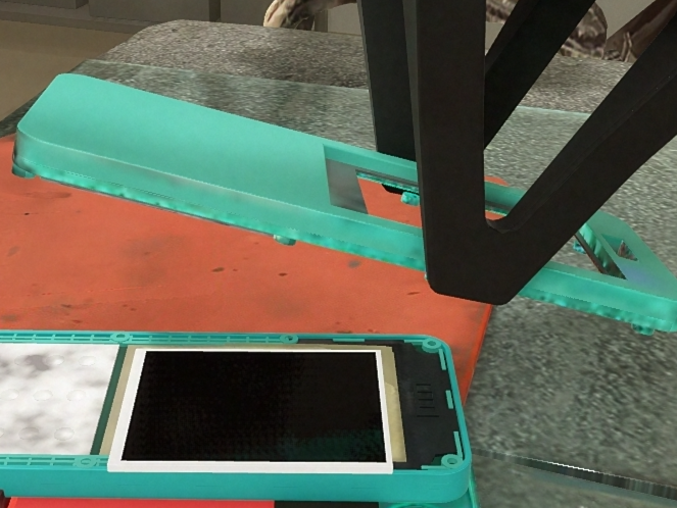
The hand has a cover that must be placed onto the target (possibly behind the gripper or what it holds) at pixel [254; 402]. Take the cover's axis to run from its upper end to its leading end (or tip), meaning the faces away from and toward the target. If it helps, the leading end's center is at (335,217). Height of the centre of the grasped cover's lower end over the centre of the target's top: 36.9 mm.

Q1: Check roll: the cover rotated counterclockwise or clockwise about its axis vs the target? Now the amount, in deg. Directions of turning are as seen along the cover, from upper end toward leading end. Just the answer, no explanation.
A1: 1.2° counterclockwise
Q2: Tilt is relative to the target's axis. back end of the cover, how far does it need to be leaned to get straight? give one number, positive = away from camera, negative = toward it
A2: -7.6°
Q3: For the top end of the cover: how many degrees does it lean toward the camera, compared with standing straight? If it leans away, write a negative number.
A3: -7.6°
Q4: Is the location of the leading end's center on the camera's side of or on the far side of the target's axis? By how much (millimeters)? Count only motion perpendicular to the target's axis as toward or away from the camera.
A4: 10.6 mm to the far side
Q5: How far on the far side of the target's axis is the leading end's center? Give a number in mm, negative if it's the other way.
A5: +10.6
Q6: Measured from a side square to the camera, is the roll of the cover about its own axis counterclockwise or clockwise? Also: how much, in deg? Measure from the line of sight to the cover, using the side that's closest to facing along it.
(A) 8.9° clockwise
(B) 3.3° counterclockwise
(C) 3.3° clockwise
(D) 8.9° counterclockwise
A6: D
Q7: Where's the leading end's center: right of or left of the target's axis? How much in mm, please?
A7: 16.1 mm right
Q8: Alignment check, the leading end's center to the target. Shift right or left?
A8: left
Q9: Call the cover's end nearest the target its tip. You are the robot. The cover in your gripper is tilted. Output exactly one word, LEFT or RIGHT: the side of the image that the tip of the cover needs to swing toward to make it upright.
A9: RIGHT
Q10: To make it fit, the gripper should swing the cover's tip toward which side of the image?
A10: Right
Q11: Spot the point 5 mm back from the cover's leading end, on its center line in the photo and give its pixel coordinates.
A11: (343,193)
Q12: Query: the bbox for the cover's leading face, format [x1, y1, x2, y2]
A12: [7, 109, 658, 342]
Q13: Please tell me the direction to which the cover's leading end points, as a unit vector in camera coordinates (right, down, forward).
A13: [-0.26, 0.91, 0.33]
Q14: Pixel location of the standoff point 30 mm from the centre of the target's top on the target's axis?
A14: (252,273)
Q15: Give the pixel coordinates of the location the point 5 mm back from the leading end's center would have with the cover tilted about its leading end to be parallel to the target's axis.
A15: (336,194)
